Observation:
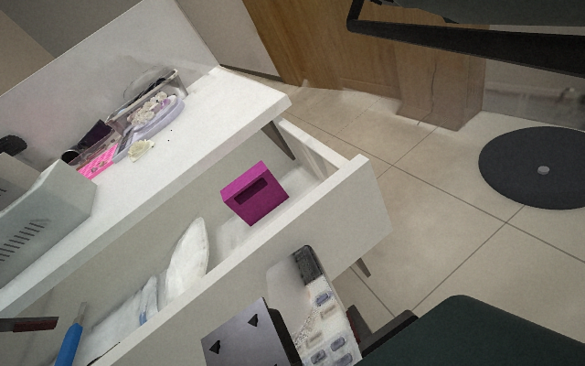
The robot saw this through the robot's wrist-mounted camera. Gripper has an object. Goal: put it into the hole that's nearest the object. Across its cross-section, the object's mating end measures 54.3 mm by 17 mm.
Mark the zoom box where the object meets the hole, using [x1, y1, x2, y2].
[130, 86, 410, 366]
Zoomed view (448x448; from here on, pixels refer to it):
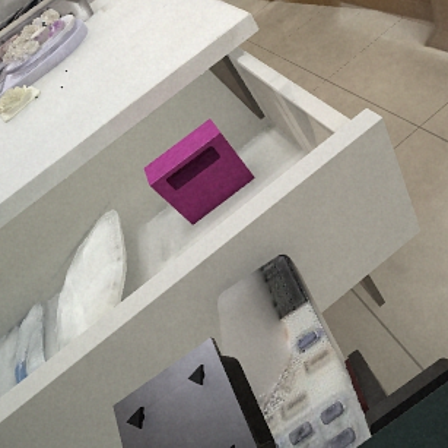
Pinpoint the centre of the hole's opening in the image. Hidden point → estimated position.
(193, 168)
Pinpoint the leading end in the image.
(256, 280)
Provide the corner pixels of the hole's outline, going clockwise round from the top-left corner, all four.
(164, 179), (211, 144), (221, 157), (176, 191)
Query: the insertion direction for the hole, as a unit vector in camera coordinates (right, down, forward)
[-0.41, -0.49, 0.77]
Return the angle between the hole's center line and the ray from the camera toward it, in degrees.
36
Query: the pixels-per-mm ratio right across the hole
1.0
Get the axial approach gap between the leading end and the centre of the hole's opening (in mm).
155.2
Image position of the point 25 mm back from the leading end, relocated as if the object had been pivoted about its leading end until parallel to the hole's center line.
(273, 312)
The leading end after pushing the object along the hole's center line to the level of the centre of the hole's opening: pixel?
(192, 159)
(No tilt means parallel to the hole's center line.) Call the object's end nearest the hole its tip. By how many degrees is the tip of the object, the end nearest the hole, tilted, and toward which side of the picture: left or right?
7° to the right
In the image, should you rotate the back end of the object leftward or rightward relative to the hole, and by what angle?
Rightward, 7°
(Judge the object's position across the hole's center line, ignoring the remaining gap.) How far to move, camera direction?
9.4 mm away from the camera.
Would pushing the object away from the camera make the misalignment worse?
No
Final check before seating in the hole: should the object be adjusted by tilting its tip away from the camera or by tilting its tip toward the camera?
It should be adjusted by tilting its tip 18° toward the camera.
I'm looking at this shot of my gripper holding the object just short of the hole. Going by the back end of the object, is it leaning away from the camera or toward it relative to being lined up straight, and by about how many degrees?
Toward the camera, 18°
